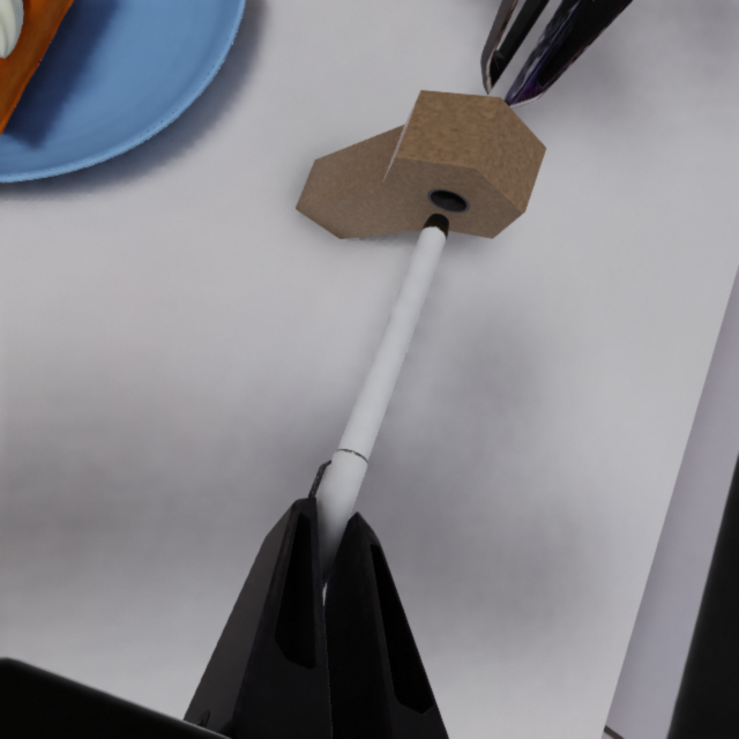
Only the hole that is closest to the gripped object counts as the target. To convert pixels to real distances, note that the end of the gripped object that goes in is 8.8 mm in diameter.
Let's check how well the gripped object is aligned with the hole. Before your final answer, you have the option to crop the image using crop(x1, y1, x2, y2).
crop(380, 160, 530, 310)
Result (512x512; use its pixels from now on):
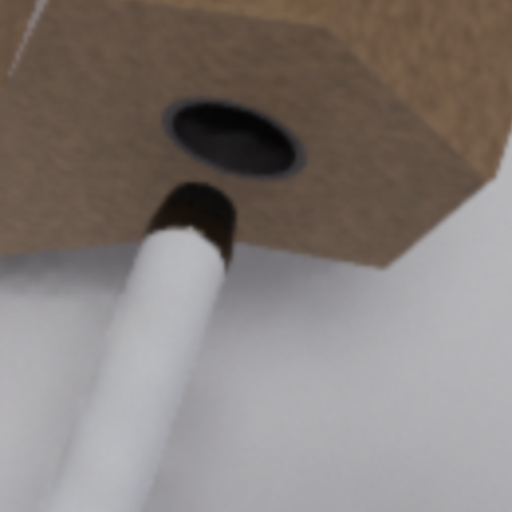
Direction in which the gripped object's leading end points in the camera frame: [0.31, -0.82, 0.48]
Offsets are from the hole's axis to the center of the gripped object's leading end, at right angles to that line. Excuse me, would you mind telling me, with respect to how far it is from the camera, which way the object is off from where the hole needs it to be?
Too far from the camera
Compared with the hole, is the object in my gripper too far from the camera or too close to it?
It's too far from the camera.
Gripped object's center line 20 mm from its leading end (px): [151, 345]
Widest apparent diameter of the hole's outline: 129 px
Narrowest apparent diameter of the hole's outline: 61 px
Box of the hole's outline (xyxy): [172, 103, 295, 174]
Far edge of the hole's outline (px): [223, 167]
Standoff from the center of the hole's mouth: 5.0 mm
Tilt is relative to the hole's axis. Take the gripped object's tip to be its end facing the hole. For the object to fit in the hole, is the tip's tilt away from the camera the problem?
Yes
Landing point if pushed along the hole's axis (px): [221, 151]
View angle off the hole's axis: 63.4°
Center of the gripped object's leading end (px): [205, 196]
